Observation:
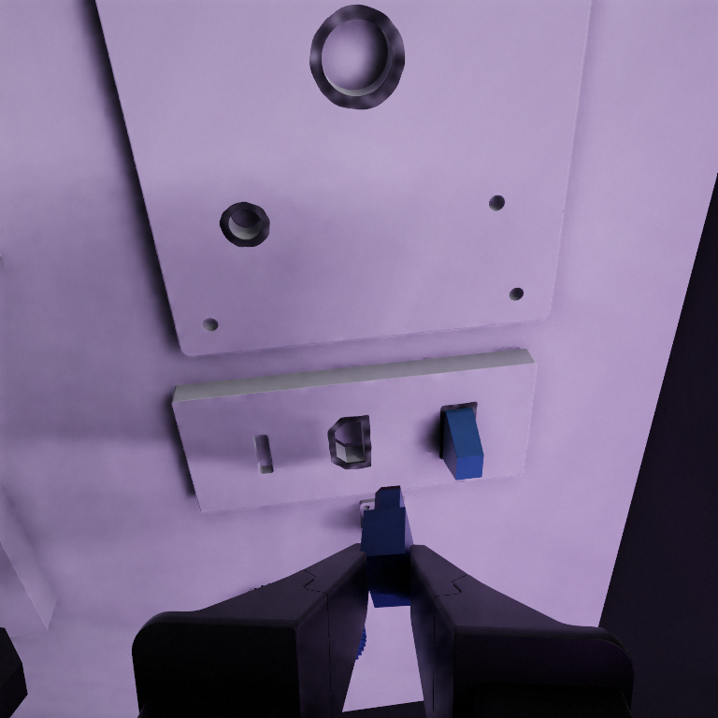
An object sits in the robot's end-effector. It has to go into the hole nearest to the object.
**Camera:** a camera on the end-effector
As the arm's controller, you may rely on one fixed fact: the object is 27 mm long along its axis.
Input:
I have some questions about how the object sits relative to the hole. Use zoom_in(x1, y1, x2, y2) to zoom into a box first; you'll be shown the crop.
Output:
zoom_in(260, 350, 540, 630)
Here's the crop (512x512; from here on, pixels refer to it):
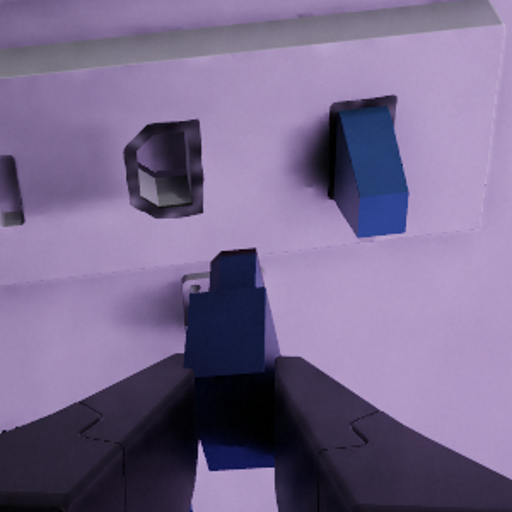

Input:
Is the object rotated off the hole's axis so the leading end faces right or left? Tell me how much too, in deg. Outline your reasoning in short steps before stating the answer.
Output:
Leading end at (241, 286)
20 mm back along its center line: (237, 386)
If it were straight, that would be at (261, 386)
The difference has a component of 24.1 px left
At about 6.72 px/mm, that's 24.1 / 6.72 = 3.6 mm
Its back end leans asin(3.6 / 20) = 10° that way, so its leading end points right
So: right, 10 degrees

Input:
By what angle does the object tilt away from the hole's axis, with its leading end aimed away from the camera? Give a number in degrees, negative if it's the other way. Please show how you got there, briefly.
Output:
Leading end at (241, 286)
20 mm back along its center line: (237, 386)
If it were straight, that would be at (261, 386)
The difference has a component of 2.7 px toward the camera
At about 4.34 px/mm, that's 2.7 / 4.34 = 0.6 mm
Its back end leans asin(0.6 / 20) = 2° that way, so its leading end points away from the camera
So: 2

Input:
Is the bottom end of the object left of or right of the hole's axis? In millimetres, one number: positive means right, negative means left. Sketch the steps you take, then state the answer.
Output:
Leading end at (241, 286), hole at (164, 172)
Gap along the axis ≈ 30.2 mm
Pushed straight in, it lands at (215, 164)
Its miss has a component of 51.7 px right
Scale that way ≈ 5.45 px/mm
Offset = 51.7 / 5.45 = 9.5 mm
So: 9.5
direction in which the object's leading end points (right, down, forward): [0.07, -0.55, 0.83]
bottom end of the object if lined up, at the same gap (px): (183, 295)
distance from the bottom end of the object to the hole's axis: 9.5 mm
